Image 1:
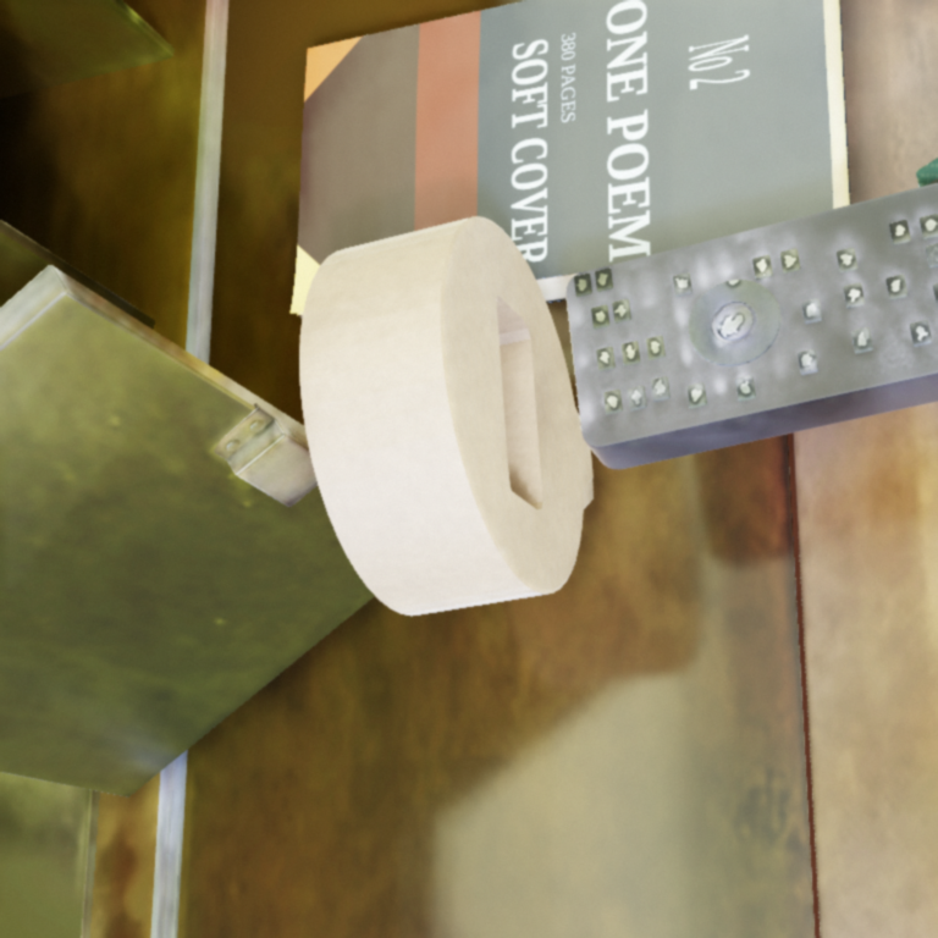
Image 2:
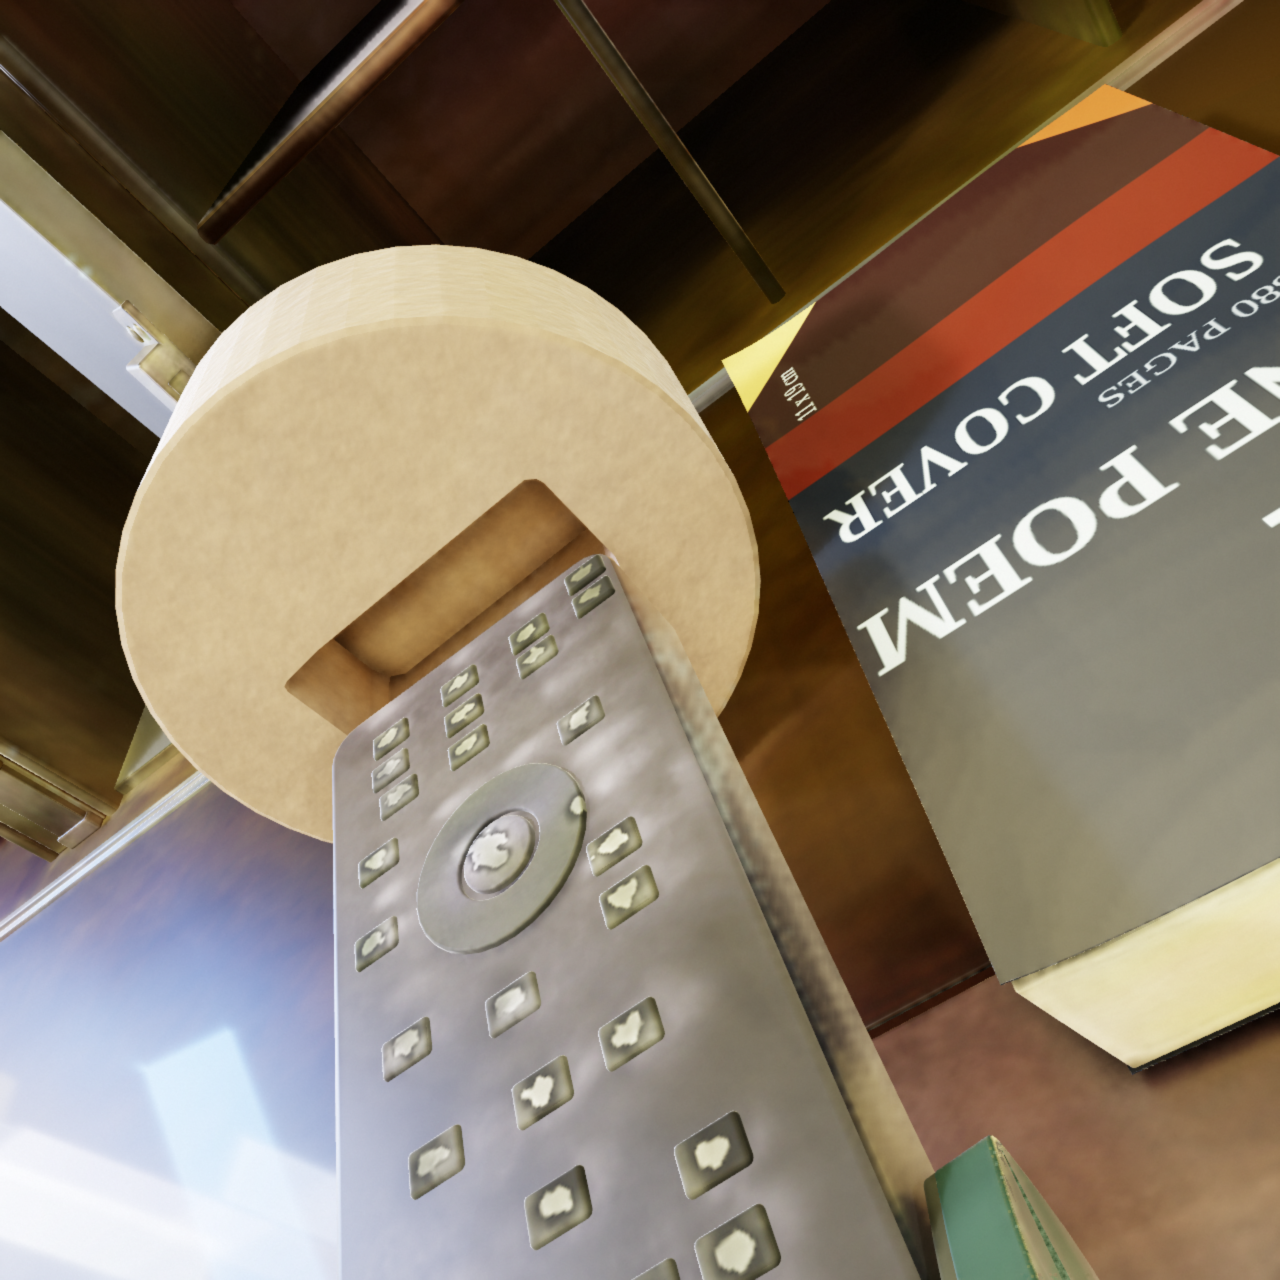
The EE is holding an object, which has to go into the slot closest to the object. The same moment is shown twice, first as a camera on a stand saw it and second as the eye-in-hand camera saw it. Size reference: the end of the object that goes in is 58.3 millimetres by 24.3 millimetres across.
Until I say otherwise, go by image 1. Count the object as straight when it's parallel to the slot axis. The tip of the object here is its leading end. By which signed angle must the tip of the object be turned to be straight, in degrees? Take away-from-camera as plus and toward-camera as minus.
+3°

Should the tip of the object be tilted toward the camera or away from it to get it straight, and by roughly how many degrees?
Away from the camera, 3°

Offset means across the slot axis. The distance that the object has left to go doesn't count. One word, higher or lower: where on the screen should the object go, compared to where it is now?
lower

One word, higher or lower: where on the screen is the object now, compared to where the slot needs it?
higher

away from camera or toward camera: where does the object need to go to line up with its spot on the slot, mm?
toward camera, 6.0 mm

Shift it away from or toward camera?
Toward
